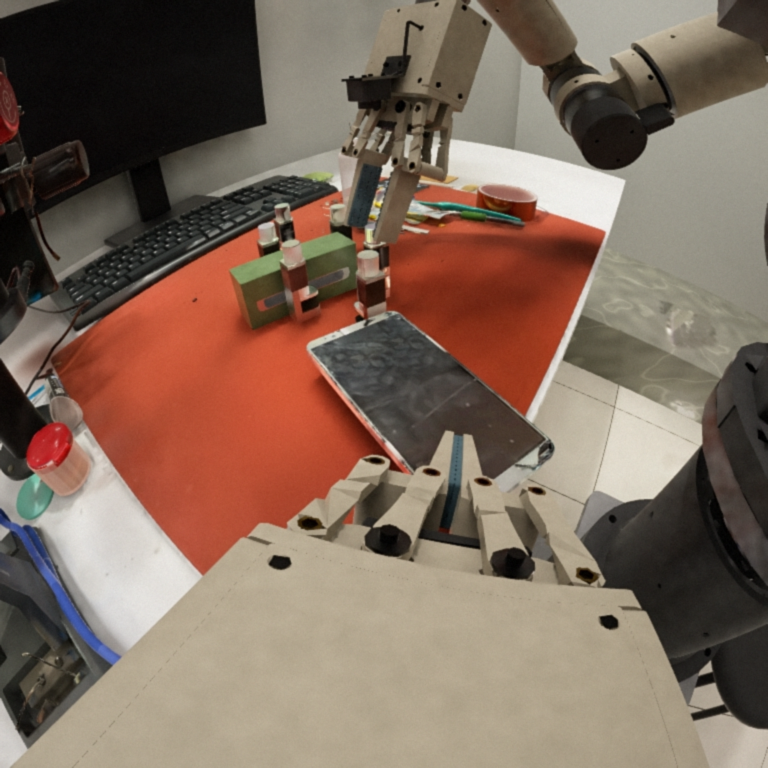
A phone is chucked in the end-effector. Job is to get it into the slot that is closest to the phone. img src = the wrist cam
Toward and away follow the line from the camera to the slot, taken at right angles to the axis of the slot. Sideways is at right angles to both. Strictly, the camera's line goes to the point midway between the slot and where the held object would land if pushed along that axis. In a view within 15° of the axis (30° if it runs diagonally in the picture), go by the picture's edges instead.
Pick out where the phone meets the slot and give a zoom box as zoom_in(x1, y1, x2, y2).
zoom_in(150, 200, 540, 590)
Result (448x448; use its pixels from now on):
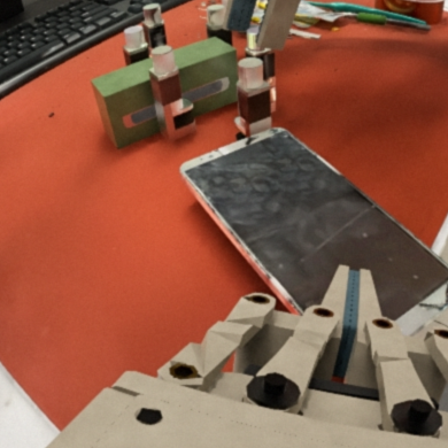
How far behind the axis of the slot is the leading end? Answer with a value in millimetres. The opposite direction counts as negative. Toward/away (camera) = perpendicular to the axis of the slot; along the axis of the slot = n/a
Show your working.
Leading end at (230, 148), slot at (178, 101)
Gap along the axis ≈ 77.9 mm
Pushed straight in, it lands at (176, 99)
Its miss has a component of 3.3 px toward the viewer
Scale that way ≈ 1.07 px/mm
Offset = 3.3 / 1.07 = 3.1 mm
Answer: -3.1
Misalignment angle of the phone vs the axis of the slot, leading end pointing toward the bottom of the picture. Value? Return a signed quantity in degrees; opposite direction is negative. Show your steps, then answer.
Leading end at (230, 148)
50 mm back along its center line: (276, 193)
If it were straight, that would be at (278, 192)
The difference has a component of 2.1 px toward the bottom of the picture
At about 1.83 px/mm, that's 2.1 / 1.83 = 1.1 mm
Its rear end leans asin(1.1 / 50) = 1° that way, so its leading end points toward the top of the picture
Answer: -1
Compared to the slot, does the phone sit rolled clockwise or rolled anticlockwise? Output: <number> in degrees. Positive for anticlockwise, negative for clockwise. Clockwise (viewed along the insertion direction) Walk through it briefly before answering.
Across its leading end, its midline runs from (181, 168) to (276, 130)
Matched to the slot, that would run from (181, 169) to (276, 129)
So it's rolled about 2° clockwise
Answer: -2
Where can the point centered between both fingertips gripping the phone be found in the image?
(349, 292)
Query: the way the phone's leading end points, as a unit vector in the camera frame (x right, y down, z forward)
[-0.56, -0.58, 0.59]
